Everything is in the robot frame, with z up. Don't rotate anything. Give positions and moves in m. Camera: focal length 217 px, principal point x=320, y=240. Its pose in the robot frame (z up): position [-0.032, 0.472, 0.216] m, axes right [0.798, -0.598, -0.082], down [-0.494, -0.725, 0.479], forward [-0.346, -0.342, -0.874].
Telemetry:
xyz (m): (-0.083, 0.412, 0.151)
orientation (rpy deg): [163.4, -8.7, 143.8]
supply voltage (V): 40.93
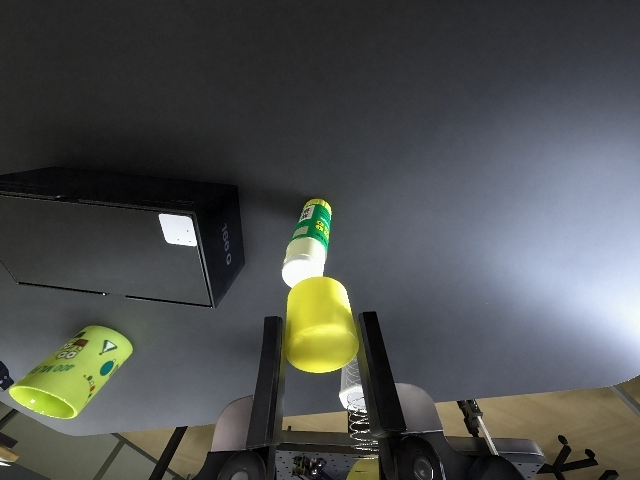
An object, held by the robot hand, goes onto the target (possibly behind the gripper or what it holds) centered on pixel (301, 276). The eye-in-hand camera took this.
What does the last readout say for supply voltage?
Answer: 40.93 V
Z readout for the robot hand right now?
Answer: 0.151
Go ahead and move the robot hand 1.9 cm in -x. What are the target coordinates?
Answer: (-0.102, 0.412, 0.151)
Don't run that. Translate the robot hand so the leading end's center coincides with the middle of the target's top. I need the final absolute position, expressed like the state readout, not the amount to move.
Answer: (-0.096, 0.416, 0.127)
